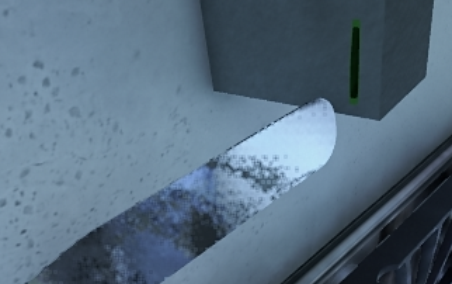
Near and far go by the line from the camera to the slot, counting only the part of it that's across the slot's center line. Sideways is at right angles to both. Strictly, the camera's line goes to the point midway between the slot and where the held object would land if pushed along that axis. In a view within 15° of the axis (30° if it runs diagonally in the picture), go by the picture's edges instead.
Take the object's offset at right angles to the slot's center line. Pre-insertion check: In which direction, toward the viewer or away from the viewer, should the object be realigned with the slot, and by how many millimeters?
Toward the viewer, 8.1 mm
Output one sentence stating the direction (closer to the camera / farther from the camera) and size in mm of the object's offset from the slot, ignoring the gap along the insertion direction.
The object is 8.1 mm farther from the camera.
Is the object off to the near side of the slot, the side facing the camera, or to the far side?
far
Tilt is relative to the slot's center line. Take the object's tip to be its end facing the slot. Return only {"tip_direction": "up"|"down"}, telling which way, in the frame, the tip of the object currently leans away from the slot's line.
{"tip_direction": "down"}
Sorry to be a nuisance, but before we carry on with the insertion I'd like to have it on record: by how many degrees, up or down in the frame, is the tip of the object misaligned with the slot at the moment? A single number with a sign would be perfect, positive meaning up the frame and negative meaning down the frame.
-6°
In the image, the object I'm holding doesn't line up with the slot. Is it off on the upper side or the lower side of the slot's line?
lower
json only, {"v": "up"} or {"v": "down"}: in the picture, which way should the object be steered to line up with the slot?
{"v": "up"}
